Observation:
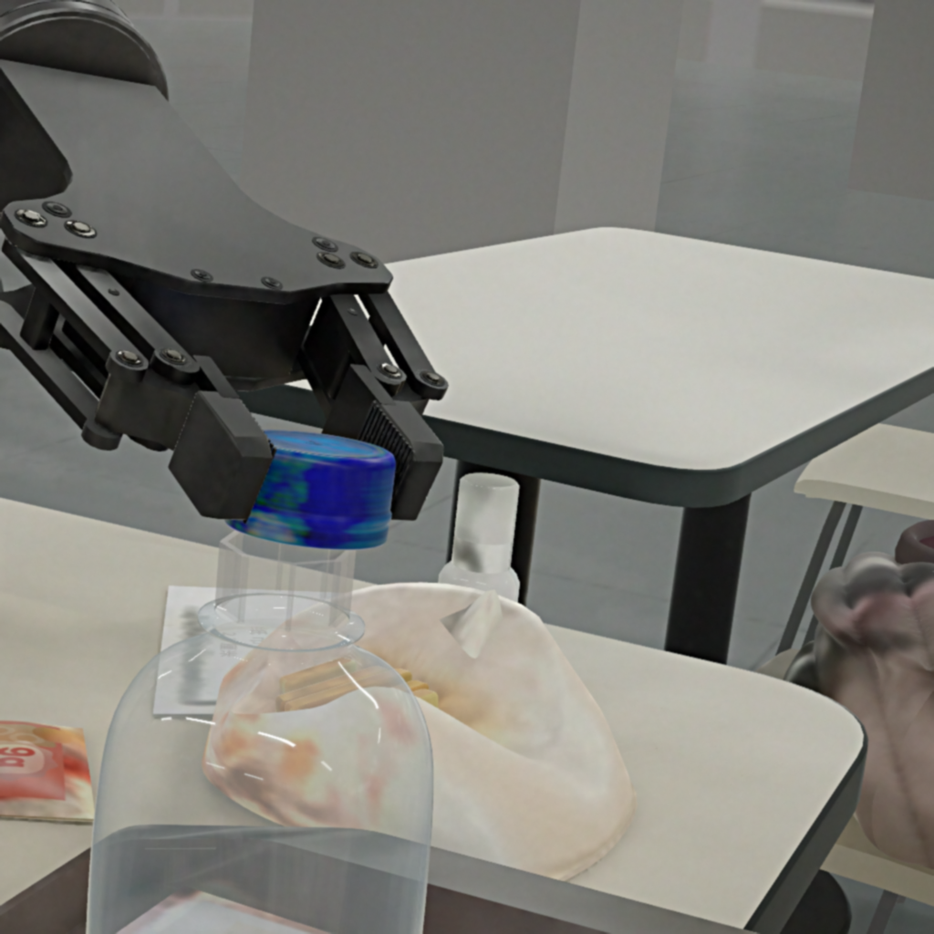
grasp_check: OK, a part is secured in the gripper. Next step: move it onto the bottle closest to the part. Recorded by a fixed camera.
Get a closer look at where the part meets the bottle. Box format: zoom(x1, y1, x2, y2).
zoom(150, 350, 480, 680)
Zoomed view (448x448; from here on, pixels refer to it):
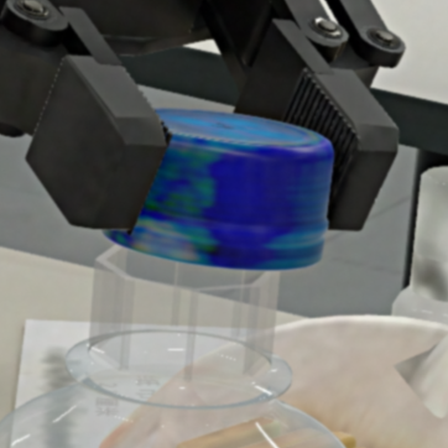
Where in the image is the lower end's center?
(211, 245)
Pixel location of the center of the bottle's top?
(188, 264)
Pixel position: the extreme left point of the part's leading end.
(100, 231)
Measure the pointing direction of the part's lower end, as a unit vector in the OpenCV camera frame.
[-0.14, 0.98, 0.15]
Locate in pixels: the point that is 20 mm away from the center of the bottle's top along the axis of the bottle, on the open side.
(199, 127)
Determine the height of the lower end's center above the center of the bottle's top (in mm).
3.7 mm
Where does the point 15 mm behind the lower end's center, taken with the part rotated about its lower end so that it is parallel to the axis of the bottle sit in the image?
(220, 142)
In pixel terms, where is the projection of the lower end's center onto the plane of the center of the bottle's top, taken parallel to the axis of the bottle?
(209, 270)
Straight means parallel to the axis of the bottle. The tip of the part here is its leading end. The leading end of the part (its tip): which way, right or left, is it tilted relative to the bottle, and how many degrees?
Left, 3°
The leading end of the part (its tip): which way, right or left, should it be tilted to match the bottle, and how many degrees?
Right, 3°
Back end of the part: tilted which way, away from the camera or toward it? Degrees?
Away from the camera, 5°
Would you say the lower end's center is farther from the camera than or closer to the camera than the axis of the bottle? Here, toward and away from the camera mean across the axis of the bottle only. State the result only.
closer
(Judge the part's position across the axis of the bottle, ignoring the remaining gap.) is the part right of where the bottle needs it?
yes
